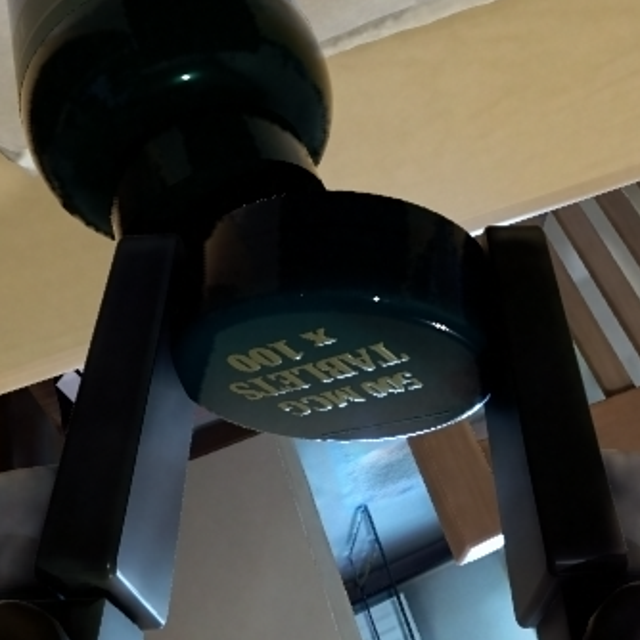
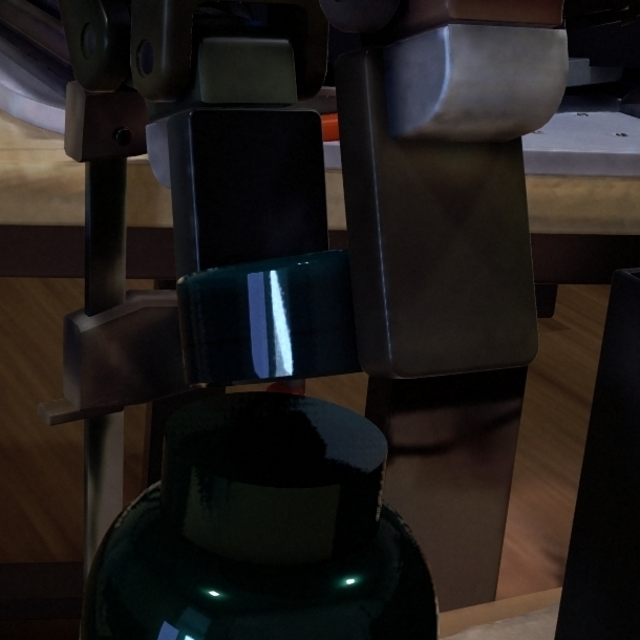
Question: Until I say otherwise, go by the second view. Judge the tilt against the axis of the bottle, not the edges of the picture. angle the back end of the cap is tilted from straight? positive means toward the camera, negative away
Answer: -20°
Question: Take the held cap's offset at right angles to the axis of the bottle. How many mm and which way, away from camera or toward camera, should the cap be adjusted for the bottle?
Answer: 8.2 mm away from the camera.
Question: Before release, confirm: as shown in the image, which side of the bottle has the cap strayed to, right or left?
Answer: Right
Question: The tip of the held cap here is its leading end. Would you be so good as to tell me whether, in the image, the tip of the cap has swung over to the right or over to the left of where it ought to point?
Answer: It has swung 12° over to the right.
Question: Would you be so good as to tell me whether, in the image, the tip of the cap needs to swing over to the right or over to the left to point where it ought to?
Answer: It needs to swing 12° over to the left.
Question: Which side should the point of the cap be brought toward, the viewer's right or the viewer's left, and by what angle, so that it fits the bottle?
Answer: The viewer's left, 12°
